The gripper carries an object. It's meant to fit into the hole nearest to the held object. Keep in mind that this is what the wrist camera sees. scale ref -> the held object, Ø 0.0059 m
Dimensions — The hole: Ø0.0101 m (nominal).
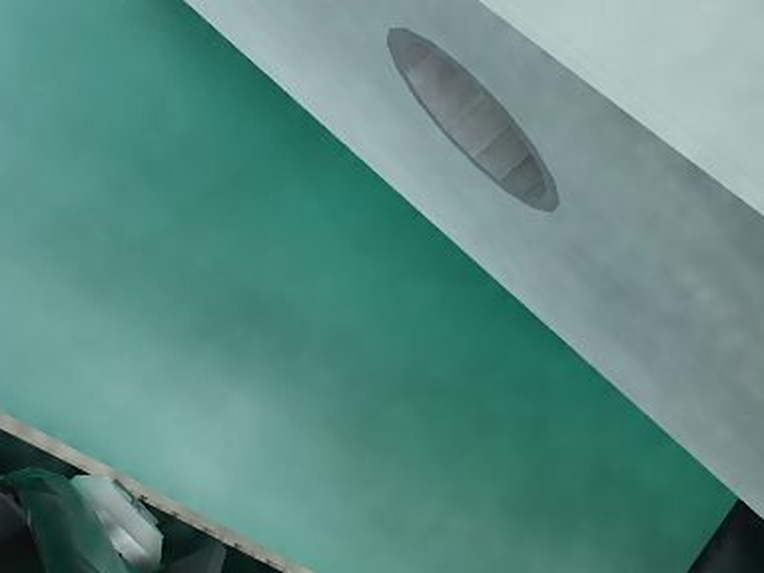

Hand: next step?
Tilt the object's tail end 2.7 degrees toward the top of the picture and 3.8 degrees away from the viewer, pivoting on its leading end. Shift the object 2.9 mm toward the top of the picture. Then push it straight in.
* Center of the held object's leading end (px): (137, 499)
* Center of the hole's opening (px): (470, 121)
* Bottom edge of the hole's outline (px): (542, 198)
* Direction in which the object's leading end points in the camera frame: [0.71, -0.70, 0.06]
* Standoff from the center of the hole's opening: 24.7 mm
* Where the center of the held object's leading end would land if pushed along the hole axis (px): (510, 164)
